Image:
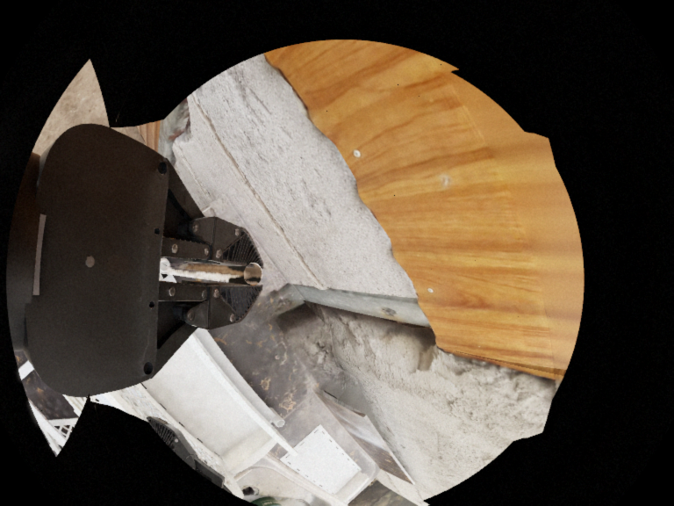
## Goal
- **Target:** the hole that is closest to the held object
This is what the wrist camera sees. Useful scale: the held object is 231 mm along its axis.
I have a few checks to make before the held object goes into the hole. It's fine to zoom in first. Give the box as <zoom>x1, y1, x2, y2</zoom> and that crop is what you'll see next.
<zoom>120, 220, 220, 320</zoom>
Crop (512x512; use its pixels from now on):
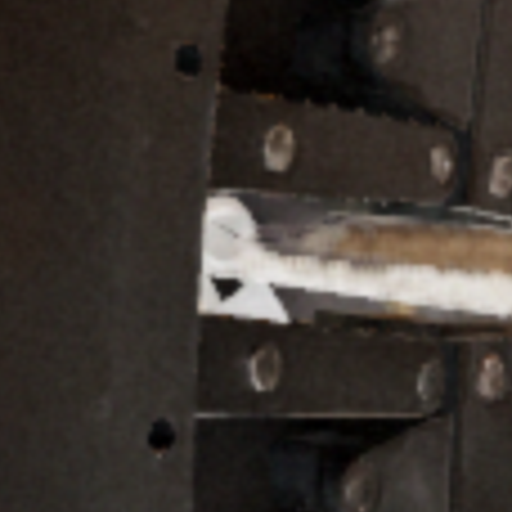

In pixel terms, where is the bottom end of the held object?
(256, 252)

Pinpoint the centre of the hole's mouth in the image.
(226, 242)

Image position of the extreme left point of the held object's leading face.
(231, 253)

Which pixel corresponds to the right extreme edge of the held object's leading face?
(282, 250)

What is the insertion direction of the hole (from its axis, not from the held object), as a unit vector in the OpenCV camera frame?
[-0.64, -0.03, 0.77]

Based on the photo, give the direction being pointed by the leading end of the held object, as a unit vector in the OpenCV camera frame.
[-0.78, 0.04, 0.63]

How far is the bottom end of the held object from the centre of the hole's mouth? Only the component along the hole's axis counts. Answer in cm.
Can't tell exactly when looking along the axis: roughly 0.00 to 3.00 cm. A side view would settle it.

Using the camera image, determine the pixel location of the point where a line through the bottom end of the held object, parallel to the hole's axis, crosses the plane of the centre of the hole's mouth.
(255, 249)

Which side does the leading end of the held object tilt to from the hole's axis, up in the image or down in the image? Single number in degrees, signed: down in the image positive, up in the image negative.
4

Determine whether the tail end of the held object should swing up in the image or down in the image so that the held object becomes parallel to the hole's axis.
Down

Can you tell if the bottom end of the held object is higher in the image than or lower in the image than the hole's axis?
Lower

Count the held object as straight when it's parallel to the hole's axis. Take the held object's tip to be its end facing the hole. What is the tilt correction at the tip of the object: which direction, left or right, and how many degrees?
Right, 11°
